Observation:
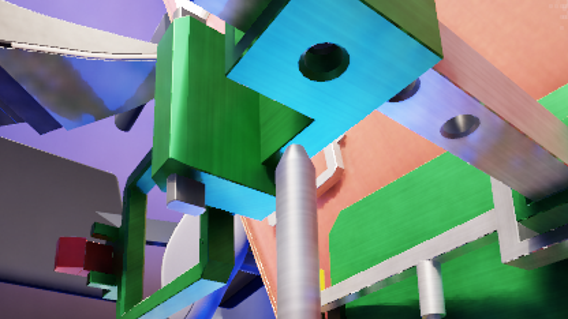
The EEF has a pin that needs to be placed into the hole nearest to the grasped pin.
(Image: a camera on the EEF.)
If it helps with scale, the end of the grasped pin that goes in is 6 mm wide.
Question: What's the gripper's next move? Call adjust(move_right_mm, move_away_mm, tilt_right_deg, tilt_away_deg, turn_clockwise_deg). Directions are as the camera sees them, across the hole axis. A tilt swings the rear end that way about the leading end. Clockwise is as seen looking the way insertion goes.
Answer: adjust(5.3, 3.1, 1, 1, 0)
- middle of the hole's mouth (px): [323, 62]
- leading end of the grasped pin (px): [295, 148]
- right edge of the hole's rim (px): [345, 59]
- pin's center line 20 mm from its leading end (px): [298, 272]
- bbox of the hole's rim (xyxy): [303, 45, 344, 77]
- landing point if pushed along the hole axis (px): [290, 51]
